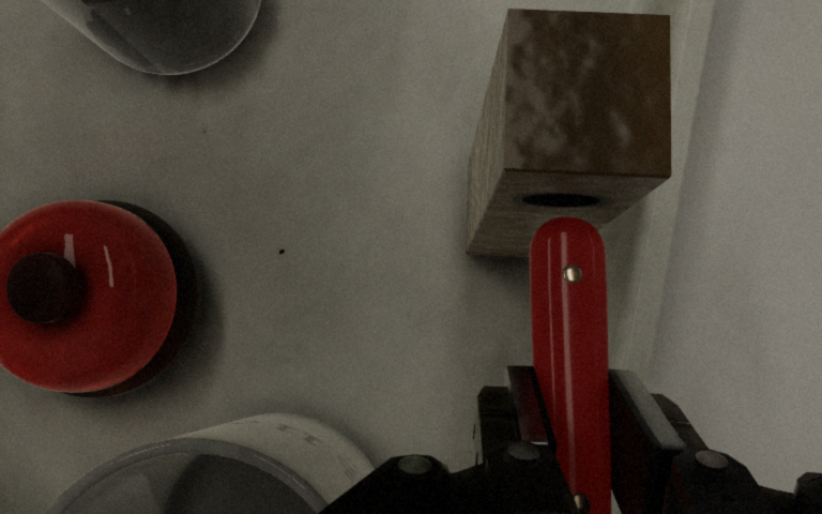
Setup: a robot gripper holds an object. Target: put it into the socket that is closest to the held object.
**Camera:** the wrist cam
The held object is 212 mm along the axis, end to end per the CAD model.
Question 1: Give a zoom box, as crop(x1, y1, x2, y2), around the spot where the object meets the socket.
crop(440, 90, 750, 400)
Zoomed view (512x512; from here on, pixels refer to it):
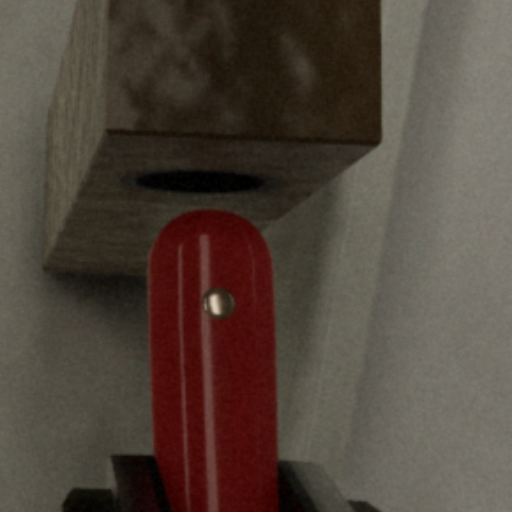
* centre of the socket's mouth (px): (199, 182)
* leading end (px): (208, 211)
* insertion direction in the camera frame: [0.05, -0.99, 0.15]
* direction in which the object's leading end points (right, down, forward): [0.04, -0.95, 0.31]
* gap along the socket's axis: 4.6 mm
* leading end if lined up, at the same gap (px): (199, 213)
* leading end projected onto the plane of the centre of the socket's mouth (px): (208, 180)

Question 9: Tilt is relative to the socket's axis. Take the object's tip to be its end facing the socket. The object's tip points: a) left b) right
a

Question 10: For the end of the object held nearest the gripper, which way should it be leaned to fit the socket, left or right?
left

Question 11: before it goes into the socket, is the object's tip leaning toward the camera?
no

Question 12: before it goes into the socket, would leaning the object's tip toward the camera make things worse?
no

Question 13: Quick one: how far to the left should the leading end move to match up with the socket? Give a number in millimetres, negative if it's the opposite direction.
+1.2
